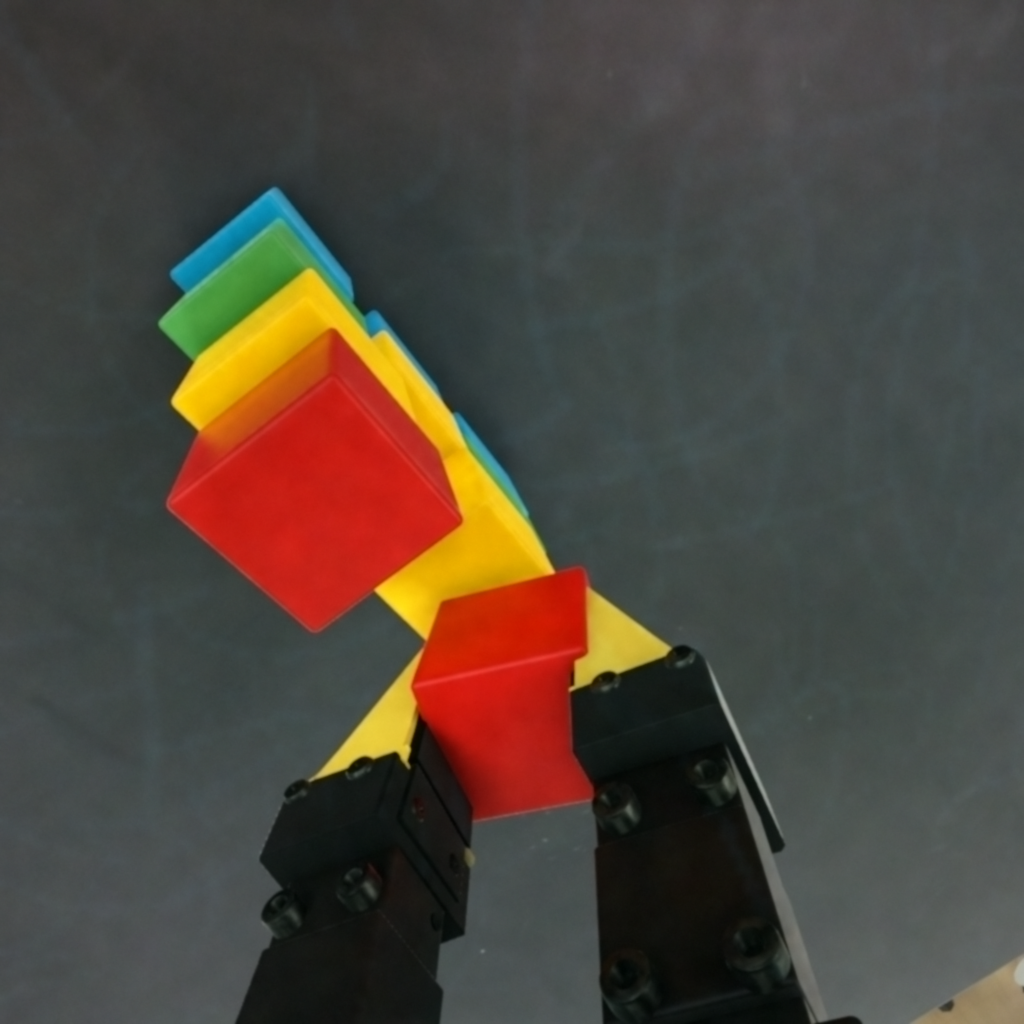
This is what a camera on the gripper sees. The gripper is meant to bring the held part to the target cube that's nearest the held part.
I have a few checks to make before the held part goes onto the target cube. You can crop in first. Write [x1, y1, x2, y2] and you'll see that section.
[310, 460, 770, 920]
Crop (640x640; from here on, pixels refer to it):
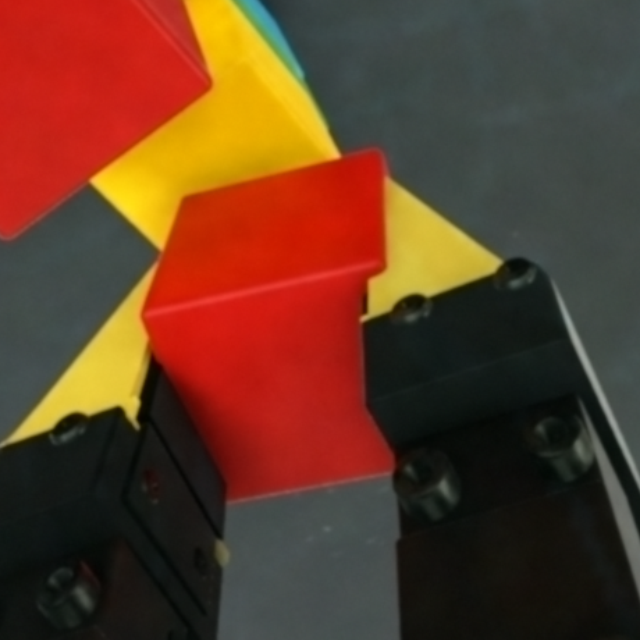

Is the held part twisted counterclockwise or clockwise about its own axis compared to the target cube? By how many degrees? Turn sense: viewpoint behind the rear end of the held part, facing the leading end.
Clockwise, 17°

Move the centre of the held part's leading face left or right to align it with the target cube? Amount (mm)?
Left, 7.7 mm

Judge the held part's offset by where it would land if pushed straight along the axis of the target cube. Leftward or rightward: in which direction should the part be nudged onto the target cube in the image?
Leftward

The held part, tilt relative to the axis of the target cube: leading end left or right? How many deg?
Right, 15°

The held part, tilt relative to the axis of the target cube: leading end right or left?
Right

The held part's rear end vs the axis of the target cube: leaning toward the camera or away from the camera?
Toward

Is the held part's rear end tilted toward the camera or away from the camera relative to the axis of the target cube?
Toward

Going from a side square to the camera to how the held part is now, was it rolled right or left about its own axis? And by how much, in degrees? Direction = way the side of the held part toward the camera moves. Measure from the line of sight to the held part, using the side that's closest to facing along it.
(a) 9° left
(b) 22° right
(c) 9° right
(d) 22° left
d

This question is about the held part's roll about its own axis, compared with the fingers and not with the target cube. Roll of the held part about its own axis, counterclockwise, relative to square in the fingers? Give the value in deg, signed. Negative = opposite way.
-8

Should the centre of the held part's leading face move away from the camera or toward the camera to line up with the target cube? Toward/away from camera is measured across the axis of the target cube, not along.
Toward

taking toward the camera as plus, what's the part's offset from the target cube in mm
-10.5 mm

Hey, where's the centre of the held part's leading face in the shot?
[308, 258]

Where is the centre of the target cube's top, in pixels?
[224, 181]

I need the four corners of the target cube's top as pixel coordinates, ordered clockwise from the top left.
[80, 175], [248, 52], [358, 186], [203, 295]

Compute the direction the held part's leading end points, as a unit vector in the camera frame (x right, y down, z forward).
[0.08, -0.36, 0.93]

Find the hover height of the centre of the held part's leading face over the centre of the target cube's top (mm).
10.9 mm

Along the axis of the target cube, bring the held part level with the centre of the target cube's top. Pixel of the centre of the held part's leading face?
[291, 216]

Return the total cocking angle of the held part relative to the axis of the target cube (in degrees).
18°
